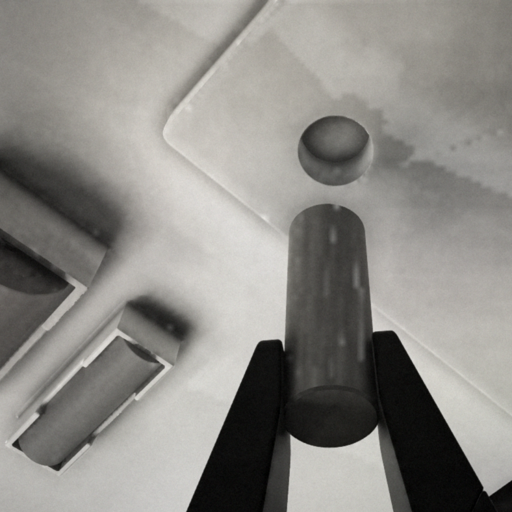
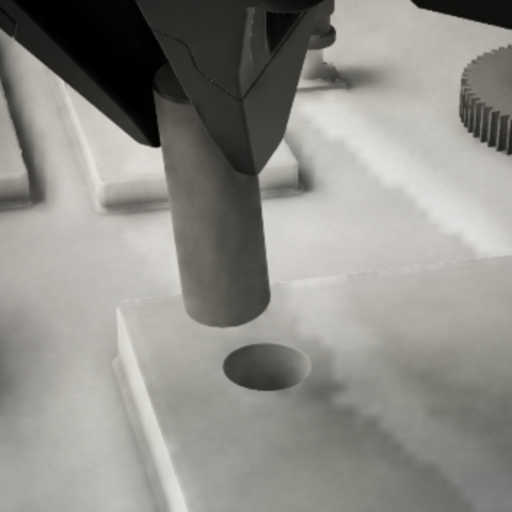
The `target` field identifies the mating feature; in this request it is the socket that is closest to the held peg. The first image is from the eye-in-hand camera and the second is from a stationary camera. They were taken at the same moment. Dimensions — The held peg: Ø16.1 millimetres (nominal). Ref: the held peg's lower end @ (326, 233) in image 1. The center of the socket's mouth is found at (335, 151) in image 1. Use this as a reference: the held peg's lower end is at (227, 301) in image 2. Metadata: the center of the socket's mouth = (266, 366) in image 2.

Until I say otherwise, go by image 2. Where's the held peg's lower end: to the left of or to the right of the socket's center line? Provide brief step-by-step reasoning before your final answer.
Leading end at (227, 301), socket at (266, 366)
Gap along the axis ≈ 19.2 mm
Pushed straight in, it lands at (227, 388)
Its miss has a component of 39.3 px to the left
Scale that way ≈ 5.21 px/mm
Offset = 39.3 / 5.21 = 7.5 mm
=> Left
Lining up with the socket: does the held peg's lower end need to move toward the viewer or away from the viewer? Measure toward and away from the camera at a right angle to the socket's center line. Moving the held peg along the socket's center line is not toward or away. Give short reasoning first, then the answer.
Image 2: leading end at (227, 301), socket at (266, 366)
Image 1: leading end at (326, 233), socket at (335, 151)
Let g be the gap along the axis, d the offset away from image 2's camera, and s the offset to the right in image 2
s ≈ -7.5 mm
In image 2 it looks 11.9 mm out along the axis: 0.84 g + 0.54 d + 0.01 s = 11.9
In image 1 it looks 17.0 mm out along the axis: 0.38 g - 0.79 d - 0.49 s = 17.0
Solving: g = 19.2 mm, d = -7.6 mm
=> Away
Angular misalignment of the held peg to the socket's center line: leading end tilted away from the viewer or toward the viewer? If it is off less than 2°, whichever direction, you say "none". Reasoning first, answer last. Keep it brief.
If it were straight, the held peg would be seen about 59° from end-on
It's seen about 51° from end-on
Its tail end leans 59 - 51 = 8° toward the viewer, so its leading end points away from the viewer
=> Away
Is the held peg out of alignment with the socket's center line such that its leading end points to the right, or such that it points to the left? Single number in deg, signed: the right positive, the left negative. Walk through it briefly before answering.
Leading end at (227, 301)
30 mm back along its center line: (211, 168)
If it were straight, that would be at (226, 154)
The difference has a component of 15.2 px to the left
At about 5.7 px/mm, that's 15.2 / 5.7 = 2.7 mm
Its tail end leans asin(2.7 / 30) = 5° that way, so its leading end points to the right
=> 5
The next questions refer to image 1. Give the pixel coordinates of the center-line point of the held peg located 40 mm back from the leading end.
(330, 377)
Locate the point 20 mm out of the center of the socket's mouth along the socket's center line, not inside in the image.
(336, 189)
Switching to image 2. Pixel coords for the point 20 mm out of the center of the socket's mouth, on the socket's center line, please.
(267, 276)
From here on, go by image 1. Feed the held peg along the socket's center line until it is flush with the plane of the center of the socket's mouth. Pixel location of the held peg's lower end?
(326, 194)
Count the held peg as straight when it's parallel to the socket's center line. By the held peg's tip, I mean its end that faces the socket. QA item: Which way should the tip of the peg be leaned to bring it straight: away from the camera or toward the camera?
The tip should be leaned 10° away from the camera.
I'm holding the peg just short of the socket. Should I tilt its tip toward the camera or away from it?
Away from the camera.
